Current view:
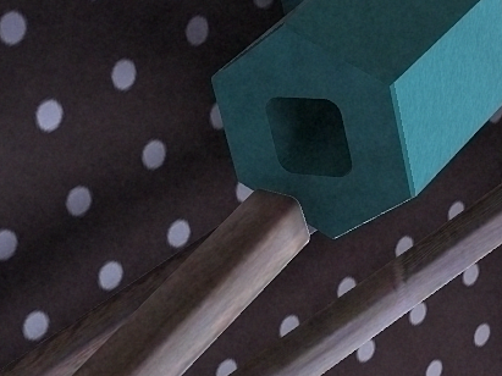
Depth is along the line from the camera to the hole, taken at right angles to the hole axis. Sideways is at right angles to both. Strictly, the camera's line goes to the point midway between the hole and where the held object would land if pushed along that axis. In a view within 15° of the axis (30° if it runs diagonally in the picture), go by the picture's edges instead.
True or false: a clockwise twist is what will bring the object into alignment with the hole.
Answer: False

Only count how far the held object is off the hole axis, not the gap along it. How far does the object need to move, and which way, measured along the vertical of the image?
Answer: 4.2 mm toward the top

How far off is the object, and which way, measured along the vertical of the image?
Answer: 4.2 mm toward the bottom

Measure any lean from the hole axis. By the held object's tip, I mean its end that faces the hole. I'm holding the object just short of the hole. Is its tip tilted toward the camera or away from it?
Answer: Toward the camera.
